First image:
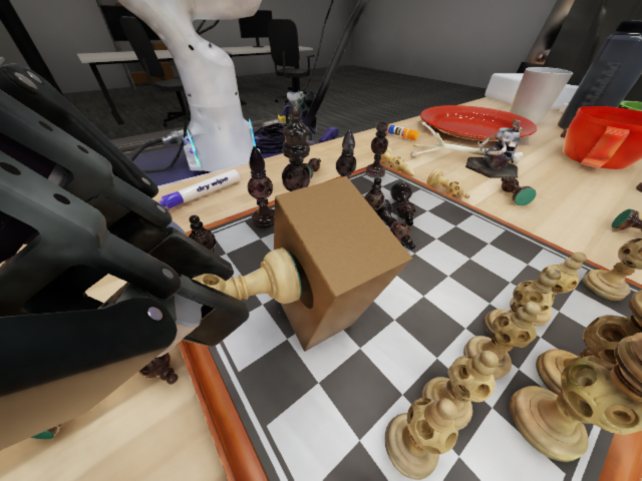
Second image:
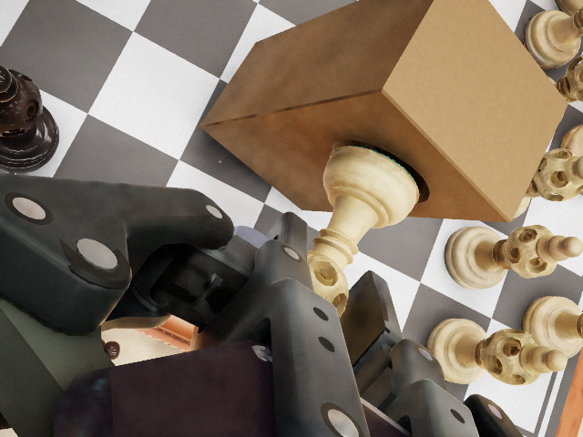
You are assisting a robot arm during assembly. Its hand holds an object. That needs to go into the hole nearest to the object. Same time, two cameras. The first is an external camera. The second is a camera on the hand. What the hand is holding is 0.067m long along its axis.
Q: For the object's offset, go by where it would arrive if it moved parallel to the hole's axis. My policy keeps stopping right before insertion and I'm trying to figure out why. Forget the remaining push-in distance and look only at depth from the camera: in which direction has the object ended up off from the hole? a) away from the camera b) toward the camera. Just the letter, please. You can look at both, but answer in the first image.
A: b
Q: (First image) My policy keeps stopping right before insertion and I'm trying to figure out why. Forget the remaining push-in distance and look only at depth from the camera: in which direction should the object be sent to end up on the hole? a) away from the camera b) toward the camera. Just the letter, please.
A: a
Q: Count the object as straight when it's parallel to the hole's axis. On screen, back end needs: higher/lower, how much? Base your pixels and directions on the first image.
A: Lower, 5.0°
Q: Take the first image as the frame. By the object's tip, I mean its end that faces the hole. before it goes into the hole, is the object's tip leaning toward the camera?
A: no
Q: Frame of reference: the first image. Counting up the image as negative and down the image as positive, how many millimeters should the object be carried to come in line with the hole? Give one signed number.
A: +4.8 mm
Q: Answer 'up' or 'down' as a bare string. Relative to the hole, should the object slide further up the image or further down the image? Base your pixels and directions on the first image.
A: down
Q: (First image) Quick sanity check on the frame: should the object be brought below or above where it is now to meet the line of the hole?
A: Below
